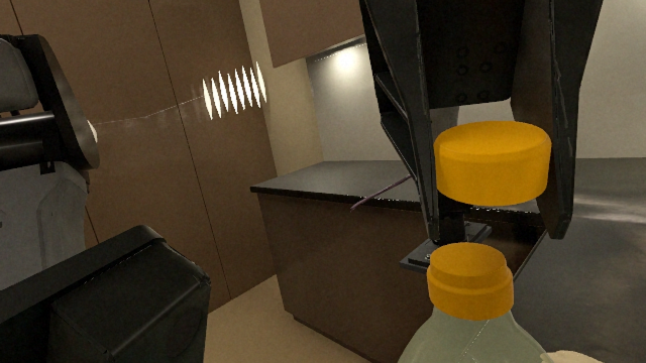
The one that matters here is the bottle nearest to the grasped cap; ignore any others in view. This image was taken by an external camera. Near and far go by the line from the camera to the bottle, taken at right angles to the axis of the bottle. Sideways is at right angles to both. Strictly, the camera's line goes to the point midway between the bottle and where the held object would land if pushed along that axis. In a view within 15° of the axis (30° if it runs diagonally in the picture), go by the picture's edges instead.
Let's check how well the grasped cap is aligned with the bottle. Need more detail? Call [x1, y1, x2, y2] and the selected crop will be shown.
[386, 80, 646, 340]
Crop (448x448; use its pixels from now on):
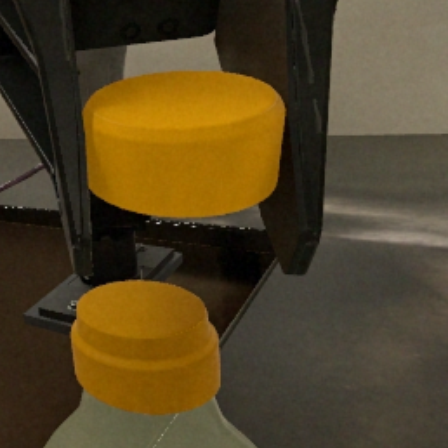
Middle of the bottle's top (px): (138, 305)
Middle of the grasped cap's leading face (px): (174, 174)
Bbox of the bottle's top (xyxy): [75, 279, 207, 337]
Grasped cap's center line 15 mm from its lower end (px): (176, 101)
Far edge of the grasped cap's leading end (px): (170, 140)
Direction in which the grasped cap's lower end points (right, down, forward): [0.19, 0.89, 0.41]
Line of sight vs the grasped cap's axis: 63 deg
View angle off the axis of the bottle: 62 deg
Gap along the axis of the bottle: 3.31 cm
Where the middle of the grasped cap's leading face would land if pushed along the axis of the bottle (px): (185, 328)
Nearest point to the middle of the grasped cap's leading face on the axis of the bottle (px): (125, 165)
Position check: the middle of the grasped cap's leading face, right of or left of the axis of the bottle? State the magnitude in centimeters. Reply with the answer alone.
Right, 0.89 cm
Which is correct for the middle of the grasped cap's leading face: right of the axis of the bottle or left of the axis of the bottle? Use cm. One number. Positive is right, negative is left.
0.89
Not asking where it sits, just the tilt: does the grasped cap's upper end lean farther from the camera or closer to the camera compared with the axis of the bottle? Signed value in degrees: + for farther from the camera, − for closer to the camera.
-11
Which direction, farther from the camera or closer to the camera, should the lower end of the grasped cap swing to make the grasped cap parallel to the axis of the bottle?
Closer
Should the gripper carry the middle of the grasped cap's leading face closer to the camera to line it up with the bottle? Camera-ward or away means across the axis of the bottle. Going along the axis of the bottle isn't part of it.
No
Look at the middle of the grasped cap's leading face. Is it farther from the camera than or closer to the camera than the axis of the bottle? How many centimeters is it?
Closer, 0.94 cm
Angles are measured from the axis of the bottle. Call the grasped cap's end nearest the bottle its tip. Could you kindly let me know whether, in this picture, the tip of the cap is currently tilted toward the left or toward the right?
The tip is tilted toward the left.
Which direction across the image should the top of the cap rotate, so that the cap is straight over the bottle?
Left
